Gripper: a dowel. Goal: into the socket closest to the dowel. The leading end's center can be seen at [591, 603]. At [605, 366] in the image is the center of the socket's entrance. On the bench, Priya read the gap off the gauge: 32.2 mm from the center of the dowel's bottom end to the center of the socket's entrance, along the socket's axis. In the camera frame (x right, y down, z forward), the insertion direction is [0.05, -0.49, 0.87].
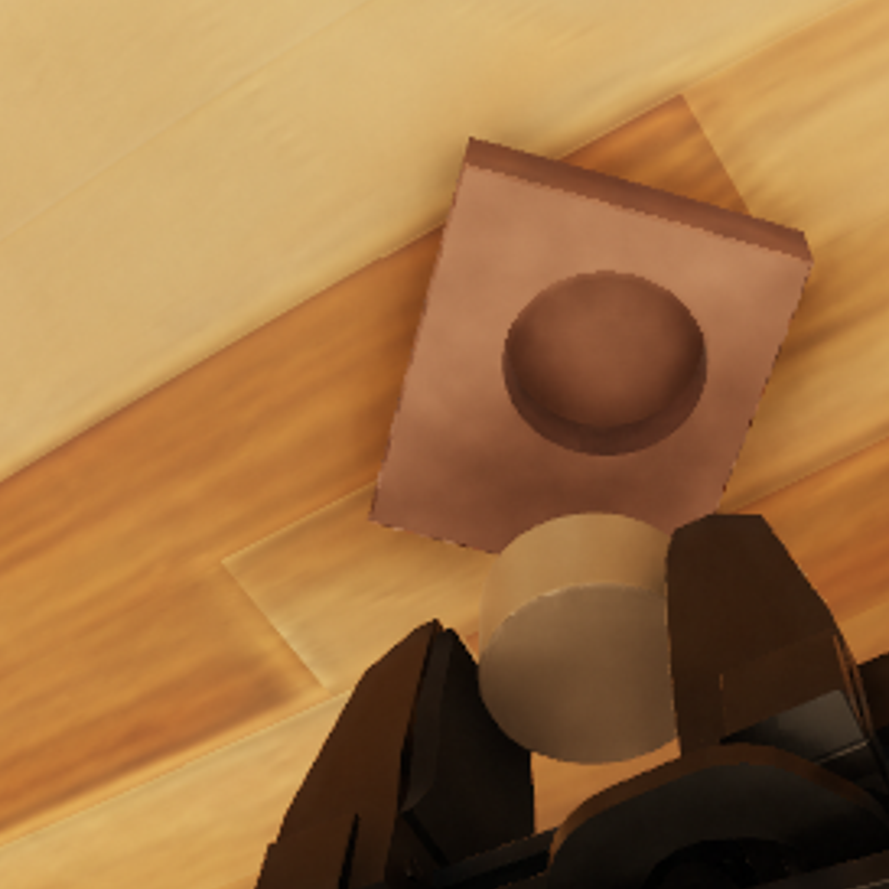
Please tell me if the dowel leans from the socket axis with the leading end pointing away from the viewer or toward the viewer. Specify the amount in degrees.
toward, 1 deg

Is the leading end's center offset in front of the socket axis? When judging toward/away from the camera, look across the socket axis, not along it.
no

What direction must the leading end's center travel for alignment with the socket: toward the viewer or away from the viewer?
toward

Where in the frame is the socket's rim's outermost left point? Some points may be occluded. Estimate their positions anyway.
[502, 366]

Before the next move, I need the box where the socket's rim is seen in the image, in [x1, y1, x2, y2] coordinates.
[502, 271, 707, 455]

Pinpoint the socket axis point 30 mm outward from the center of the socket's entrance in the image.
[605, 480]

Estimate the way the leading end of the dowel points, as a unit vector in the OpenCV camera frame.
[-0.01, -0.51, 0.86]

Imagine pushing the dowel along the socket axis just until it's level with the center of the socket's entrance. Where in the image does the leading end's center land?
[593, 469]

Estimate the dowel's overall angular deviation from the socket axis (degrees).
3 deg
